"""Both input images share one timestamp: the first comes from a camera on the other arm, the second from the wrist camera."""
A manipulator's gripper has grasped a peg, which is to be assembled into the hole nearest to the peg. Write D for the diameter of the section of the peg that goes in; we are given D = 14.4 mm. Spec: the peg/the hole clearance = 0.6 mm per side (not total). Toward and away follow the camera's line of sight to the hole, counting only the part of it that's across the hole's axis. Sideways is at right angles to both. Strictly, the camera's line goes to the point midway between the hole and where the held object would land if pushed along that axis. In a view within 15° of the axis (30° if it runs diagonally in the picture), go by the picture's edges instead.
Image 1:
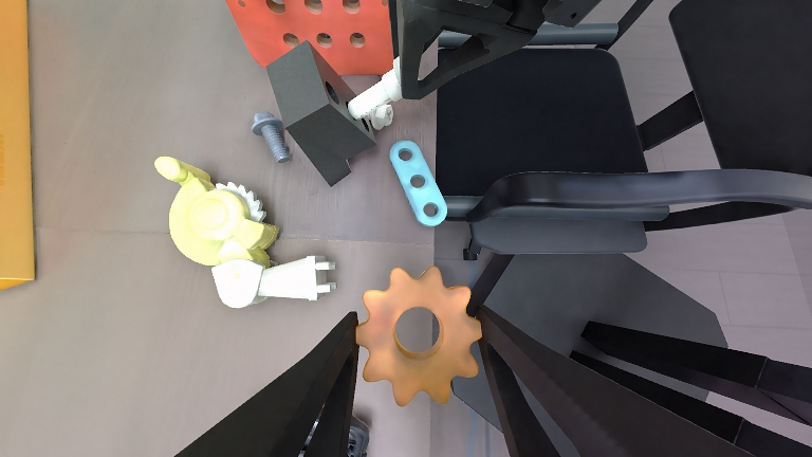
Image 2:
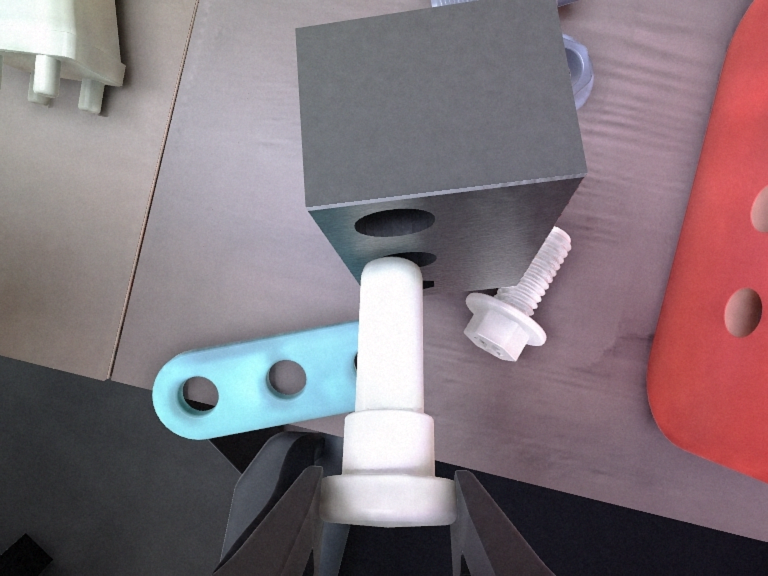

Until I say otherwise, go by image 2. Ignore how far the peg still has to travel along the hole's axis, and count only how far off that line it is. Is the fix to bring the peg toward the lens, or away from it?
Away from the lens, 3 mm.

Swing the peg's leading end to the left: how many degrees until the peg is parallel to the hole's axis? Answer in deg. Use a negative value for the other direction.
5

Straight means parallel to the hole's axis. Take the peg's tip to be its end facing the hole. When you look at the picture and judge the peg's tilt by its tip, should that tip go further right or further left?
The tip should go further left.

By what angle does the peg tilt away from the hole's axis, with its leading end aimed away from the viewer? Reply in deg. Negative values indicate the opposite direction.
13

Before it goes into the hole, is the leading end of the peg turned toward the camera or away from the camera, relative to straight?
away

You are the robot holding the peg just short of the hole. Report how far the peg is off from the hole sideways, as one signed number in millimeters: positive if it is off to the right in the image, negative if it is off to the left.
-3 mm

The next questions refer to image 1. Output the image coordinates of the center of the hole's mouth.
x=351, y=110

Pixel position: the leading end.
x=352, y=111

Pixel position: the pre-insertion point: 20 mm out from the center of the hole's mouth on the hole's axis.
x=372, y=99

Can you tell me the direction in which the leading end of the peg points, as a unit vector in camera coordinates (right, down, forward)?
[-0.85, 0.25, 0.46]

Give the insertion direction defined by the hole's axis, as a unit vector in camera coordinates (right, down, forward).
[-0.91, 0.34, 0.25]

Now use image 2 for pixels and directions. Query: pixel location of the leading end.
x=391, y=267

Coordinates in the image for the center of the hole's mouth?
x=404, y=261

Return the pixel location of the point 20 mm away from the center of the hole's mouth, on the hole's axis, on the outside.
x=412, y=343

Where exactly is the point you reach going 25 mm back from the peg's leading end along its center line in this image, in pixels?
x=390, y=369

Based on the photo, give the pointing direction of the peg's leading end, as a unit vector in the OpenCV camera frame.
[0.02, -0.91, 0.42]

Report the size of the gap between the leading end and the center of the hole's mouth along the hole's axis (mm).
2

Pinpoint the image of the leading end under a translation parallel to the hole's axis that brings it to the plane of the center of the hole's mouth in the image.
x=391, y=259

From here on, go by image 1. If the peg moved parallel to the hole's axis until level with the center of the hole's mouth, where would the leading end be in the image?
x=350, y=112

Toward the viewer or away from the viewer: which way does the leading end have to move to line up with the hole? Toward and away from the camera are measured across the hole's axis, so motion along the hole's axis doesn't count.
away

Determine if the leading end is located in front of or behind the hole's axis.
in front
